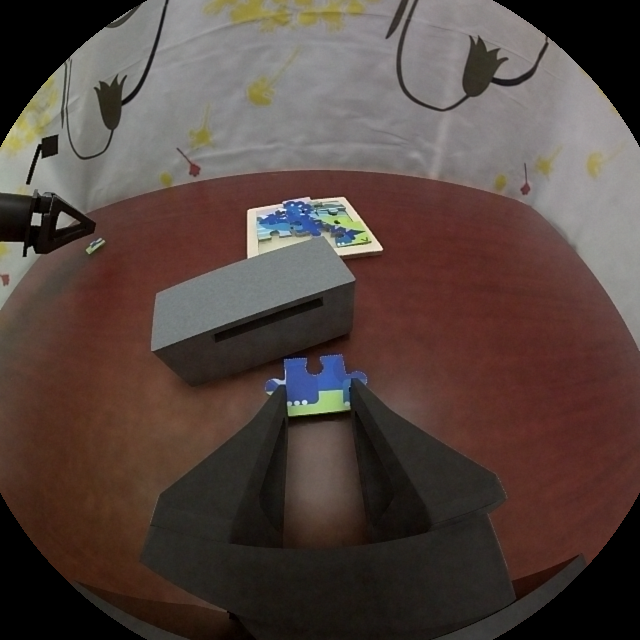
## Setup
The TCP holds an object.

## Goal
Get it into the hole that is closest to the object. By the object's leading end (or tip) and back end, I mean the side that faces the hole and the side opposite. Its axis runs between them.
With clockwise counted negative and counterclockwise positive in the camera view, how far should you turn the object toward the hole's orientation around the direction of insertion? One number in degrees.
+6°
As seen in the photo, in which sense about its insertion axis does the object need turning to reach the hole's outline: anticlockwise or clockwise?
anticlockwise
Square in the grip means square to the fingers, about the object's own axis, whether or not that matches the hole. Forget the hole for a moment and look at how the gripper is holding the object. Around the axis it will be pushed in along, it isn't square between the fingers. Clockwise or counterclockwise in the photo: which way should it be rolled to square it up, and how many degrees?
counterclockwise, 2 degrees
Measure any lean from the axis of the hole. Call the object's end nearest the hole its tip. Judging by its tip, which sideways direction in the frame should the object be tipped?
Left
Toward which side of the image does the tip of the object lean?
Right
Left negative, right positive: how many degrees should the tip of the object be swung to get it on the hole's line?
-14°
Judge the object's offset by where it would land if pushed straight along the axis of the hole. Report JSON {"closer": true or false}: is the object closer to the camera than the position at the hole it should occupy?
{"closer": false}
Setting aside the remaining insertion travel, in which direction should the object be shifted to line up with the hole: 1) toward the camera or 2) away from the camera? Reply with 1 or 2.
1
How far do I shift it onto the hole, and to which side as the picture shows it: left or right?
13.7 mm to the left
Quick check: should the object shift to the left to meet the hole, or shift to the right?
It should shift to the left.
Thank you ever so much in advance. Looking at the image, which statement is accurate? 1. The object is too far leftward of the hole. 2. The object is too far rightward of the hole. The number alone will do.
2
